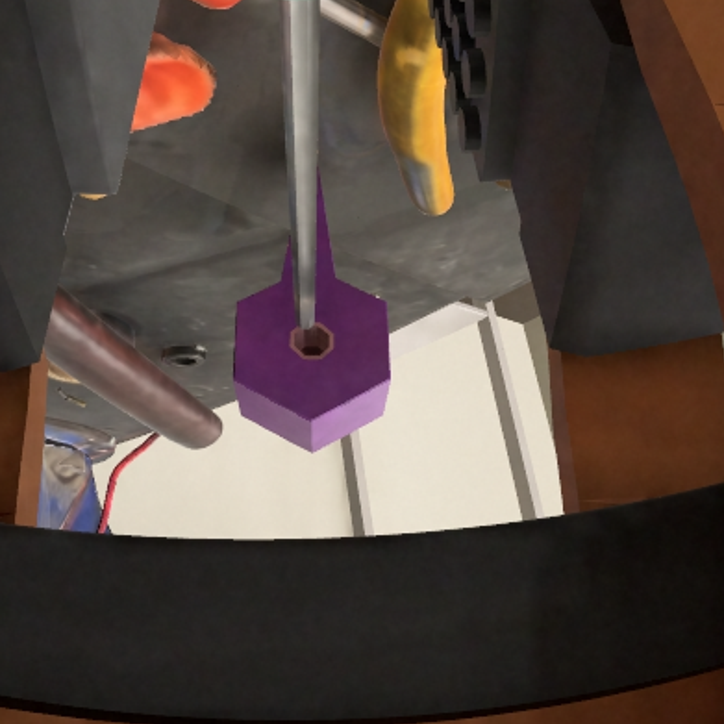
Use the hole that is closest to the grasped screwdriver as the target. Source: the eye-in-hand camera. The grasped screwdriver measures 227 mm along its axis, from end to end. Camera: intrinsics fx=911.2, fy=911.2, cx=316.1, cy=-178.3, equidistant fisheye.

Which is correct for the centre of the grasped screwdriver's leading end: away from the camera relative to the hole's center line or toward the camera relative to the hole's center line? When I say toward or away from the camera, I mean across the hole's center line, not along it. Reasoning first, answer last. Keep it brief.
Leading end at (305, 321), hole at (311, 340)
Gap along the axis ≈ 9.5 mm
Pushed straight in, it lands at (305, 335)
Its miss has a component of 5.2 px away from the camera
Scale that way ≈ 3.34 px/mm
Offset = 5.2 / 3.34 = 1.6 mm
Answer: away

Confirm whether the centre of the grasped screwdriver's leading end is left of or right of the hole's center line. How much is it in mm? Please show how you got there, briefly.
Leading end at (305, 321), hole at (311, 340)
Gap along the axis ≈ 9.5 mm
Pushed straight in, it lands at (305, 335)
Its miss has a component of 6.1 px left
Scale that way ≈ 3.81 px/mm
Offset = 6.1 / 3.81 = 1.6 mm
Answer: 1.6 mm left

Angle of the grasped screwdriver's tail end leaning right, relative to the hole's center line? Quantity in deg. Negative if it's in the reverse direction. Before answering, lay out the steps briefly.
Leading end at (305, 321)
50 mm back along its center line: (298, 235)
If it were straight, that would be at (303, 230)
The difference has a component of 4.9 px left
At about 4.75 px/mm, that's 4.9 / 4.75 = 1.0 mm
Its tail end leans asin(1.0 / 50) = 1° that way, so its leading end points right
Answer: -1

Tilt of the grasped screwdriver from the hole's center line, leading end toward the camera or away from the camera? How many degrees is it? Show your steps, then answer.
Leading end at (305, 321)
50 mm back along its center line: (298, 235)
If it were straight, that would be at (303, 230)
The difference has a component of 4.6 px toward the camera
At about 4.01 px/mm, that's 4.6 / 4.01 = 1.1 mm
Its tail end leans asin(1.1 / 50) = 1° that way, so its leading end points away from the camera
Answer: 1° away

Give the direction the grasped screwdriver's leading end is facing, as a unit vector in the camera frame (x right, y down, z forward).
[0.02, 0.80, 0.59]

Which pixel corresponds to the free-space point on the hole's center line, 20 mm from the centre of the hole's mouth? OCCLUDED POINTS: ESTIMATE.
(311, 310)

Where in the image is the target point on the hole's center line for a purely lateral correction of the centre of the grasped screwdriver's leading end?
(311, 327)
